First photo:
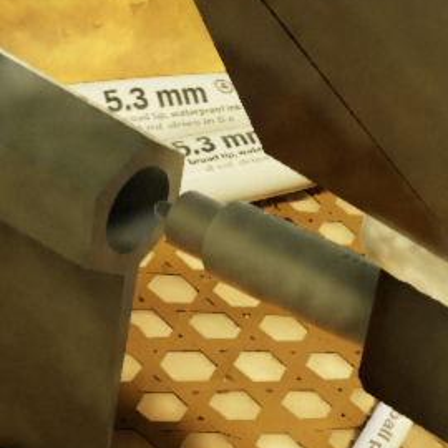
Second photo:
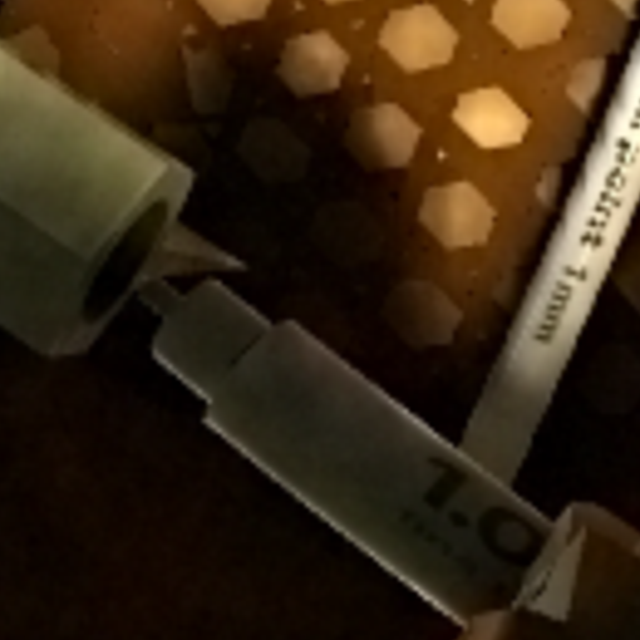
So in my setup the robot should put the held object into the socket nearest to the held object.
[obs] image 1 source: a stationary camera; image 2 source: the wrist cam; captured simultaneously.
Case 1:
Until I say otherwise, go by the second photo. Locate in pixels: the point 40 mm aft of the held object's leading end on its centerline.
(478, 560)

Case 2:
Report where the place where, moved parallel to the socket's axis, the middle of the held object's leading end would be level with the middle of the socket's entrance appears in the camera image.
(117, 264)

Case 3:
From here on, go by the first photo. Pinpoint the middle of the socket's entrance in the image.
(138, 210)

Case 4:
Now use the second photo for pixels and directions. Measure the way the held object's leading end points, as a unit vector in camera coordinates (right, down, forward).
[-0.79, -0.58, 0.22]

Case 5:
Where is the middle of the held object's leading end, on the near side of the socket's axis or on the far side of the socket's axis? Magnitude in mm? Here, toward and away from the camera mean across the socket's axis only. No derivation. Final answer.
Near side, 2.4 mm

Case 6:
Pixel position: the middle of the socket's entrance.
(124, 263)

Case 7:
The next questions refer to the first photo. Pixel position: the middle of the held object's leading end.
(156, 206)

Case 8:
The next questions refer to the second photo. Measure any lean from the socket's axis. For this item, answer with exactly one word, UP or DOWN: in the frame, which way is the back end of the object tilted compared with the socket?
DOWN

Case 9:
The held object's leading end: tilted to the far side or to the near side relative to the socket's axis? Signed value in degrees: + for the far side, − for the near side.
+8

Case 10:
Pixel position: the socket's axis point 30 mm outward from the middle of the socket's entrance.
(390, 438)

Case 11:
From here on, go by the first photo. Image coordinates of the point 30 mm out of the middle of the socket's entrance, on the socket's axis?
(308, 307)

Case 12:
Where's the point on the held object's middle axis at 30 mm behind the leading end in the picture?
(322, 286)

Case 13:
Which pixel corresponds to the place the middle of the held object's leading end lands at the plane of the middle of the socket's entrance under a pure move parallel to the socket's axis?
(139, 196)

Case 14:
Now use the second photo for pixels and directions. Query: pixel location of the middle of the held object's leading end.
(143, 281)

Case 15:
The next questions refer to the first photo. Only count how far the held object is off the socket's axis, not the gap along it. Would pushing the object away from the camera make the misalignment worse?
No
